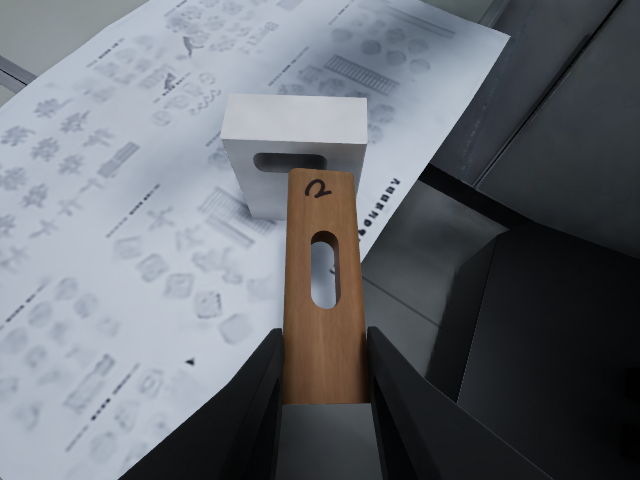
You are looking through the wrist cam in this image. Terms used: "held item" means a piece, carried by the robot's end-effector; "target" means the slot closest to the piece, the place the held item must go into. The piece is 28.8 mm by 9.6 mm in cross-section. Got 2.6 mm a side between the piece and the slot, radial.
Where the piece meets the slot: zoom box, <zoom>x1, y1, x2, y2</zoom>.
<zoom>140, 50, 510, 420</zoom>
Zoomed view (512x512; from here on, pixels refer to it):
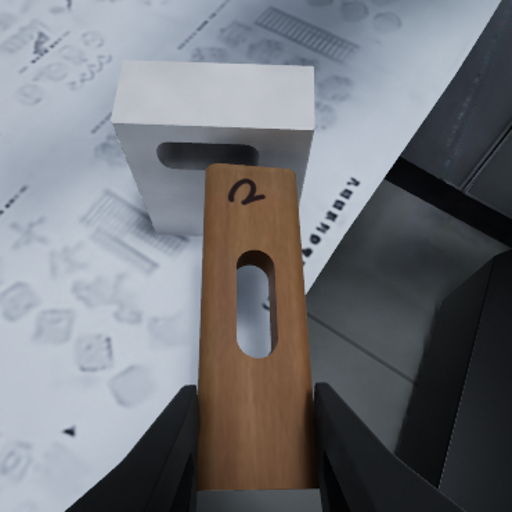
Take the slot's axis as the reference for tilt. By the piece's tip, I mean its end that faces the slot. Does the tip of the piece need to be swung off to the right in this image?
Yes.
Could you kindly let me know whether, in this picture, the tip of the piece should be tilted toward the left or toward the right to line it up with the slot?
The tip should be tilted toward the right.
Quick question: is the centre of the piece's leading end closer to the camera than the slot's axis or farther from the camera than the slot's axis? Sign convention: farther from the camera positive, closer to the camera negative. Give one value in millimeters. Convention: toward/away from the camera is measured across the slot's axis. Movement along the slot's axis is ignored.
-4
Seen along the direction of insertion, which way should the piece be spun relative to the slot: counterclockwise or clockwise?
It should be spun counterclockwise.
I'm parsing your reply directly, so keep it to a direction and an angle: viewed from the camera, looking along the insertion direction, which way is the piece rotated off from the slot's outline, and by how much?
clockwise 8°
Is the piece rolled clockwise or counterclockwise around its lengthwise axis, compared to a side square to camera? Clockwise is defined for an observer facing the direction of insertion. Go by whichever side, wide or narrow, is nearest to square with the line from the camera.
Clockwise
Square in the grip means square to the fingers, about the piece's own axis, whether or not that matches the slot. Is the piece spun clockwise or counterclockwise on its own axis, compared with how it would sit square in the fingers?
Clockwise
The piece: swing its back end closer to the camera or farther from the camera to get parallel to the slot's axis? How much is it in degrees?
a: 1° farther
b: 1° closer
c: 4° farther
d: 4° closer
c
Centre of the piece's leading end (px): (250, 175)
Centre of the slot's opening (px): (208, 157)
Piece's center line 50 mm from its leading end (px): (254, 326)
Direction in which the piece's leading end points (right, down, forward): [-0.02, -0.89, 0.45]
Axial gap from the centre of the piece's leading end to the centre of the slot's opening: 9 mm
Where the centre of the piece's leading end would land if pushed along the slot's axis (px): (252, 153)
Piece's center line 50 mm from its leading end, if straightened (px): (243, 329)
